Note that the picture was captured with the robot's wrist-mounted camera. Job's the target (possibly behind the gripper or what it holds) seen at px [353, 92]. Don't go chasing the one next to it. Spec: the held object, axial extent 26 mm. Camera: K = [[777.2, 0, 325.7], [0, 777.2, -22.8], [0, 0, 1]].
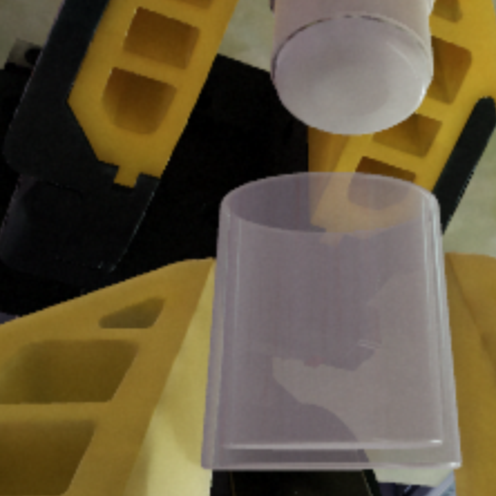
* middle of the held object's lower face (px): [329, 205]
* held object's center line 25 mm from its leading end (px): [330, 455]
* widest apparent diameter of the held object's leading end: 217 px
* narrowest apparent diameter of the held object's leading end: 63 px
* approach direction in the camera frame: [0.00, -0.64, 0.77]
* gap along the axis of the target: 16.9 mm
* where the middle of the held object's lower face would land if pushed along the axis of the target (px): [329, 96]
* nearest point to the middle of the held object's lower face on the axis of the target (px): [356, 202]
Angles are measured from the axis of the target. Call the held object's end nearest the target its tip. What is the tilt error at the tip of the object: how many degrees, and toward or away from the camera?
18° toward the camera
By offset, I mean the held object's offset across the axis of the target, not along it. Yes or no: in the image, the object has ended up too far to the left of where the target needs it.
Yes
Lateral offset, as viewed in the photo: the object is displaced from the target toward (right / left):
Left
